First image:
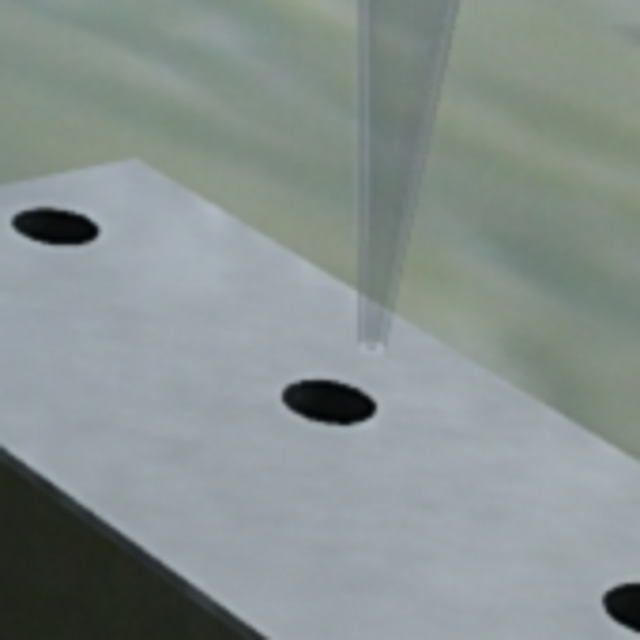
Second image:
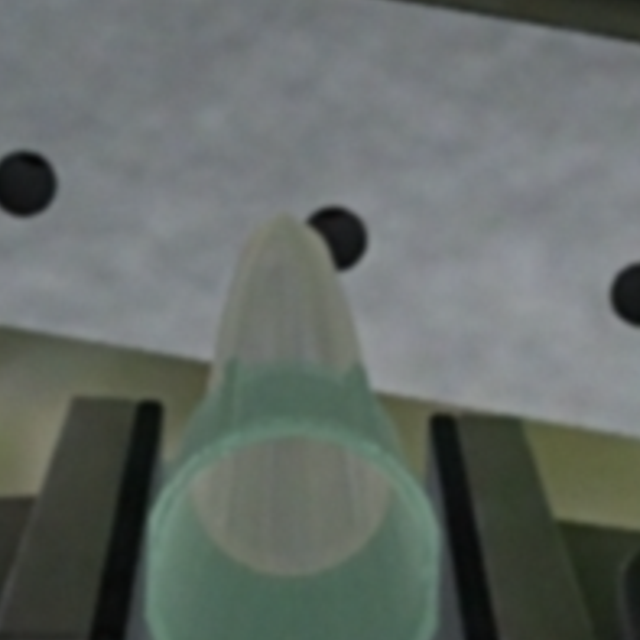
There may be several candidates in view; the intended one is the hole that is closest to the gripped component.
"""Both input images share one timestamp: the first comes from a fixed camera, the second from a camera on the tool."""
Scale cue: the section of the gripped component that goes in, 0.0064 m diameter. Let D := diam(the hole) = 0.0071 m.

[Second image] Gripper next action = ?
Tilt the gripped component's tail end 7° down in the image, pivoting on its leading end. Shift the gripped component 5.3 mm right and 3.9 mm down in the image. Then push it straight in.
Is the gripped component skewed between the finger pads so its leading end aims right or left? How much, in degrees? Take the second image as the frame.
0°
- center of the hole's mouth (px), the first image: (329, 402)
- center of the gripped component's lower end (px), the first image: (371, 348)
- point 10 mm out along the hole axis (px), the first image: (349, 280)
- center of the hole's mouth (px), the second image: (334, 239)
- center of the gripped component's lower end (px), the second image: (284, 220)
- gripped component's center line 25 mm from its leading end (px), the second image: (284, 251)
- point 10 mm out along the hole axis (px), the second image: (336, 263)
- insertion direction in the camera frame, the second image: [0.00, -0.13, 0.99]
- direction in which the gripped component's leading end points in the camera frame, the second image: [0.01, 0.00, 1.00]
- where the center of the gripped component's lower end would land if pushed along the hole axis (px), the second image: (283, 203)
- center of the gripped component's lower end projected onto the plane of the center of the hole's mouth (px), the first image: (354, 445)
